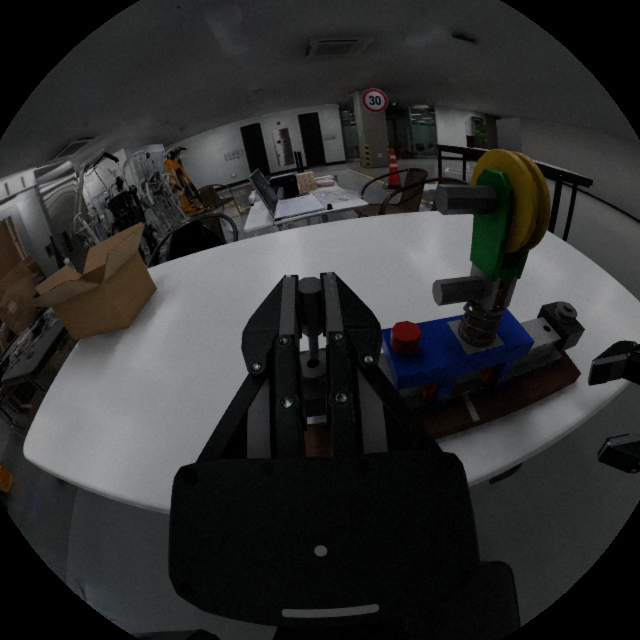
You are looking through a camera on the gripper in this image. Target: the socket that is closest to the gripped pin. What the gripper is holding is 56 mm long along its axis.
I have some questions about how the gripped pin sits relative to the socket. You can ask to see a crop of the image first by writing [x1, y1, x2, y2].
[270, 300, 370, 400]
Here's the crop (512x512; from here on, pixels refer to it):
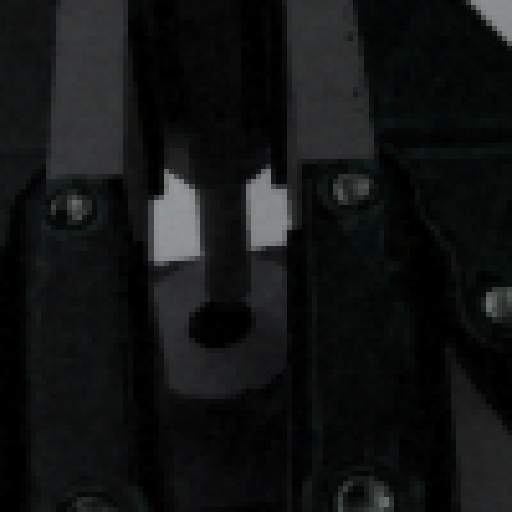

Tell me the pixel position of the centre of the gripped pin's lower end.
(228, 290)

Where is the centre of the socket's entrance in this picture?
(220, 323)

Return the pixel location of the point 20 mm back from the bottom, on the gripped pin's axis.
(220, 180)

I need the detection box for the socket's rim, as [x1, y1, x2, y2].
[192, 302, 248, 345]

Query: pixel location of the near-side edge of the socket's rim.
(226, 344)

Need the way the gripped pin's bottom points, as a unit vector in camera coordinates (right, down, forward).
[0.03, 0.74, 0.68]

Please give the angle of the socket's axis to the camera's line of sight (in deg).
42

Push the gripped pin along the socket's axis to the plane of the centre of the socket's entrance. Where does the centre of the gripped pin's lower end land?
(233, 311)

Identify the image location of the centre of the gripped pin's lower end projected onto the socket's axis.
(215, 302)

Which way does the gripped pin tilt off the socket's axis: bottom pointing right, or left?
Left

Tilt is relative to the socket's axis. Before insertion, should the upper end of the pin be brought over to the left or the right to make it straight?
left

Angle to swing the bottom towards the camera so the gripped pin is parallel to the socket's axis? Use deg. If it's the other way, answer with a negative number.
4

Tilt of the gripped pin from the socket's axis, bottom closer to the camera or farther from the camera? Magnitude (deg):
4° farther
